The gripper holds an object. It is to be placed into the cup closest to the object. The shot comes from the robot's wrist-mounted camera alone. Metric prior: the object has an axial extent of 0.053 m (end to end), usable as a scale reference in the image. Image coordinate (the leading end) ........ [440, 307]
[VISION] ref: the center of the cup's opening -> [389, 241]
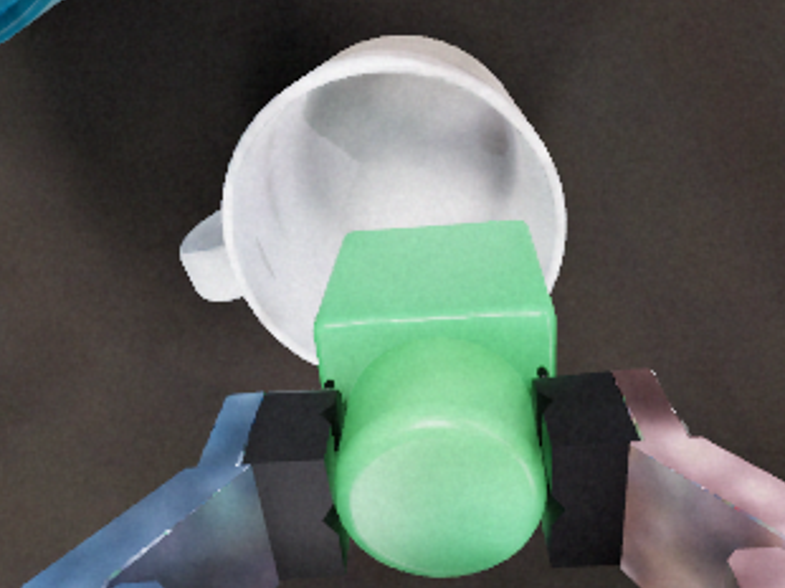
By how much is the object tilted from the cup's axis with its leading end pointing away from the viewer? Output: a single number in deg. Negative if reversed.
5
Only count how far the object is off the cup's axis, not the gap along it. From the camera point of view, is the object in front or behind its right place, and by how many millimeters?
Behind, 8 mm
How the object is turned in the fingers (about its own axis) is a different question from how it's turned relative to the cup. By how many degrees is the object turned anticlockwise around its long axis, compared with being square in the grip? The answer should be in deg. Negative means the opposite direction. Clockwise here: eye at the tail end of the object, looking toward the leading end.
0
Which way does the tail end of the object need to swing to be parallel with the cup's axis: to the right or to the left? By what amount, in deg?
0 deg
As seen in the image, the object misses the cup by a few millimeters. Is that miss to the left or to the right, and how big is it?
To the right, 10 mm
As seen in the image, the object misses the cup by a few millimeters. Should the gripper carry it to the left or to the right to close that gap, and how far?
To the left, 10 mm
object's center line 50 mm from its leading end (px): [438, 490]
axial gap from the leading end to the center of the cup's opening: 8 mm
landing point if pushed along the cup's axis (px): [441, 285]
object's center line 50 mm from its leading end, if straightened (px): [435, 515]
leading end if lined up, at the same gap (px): [386, 261]
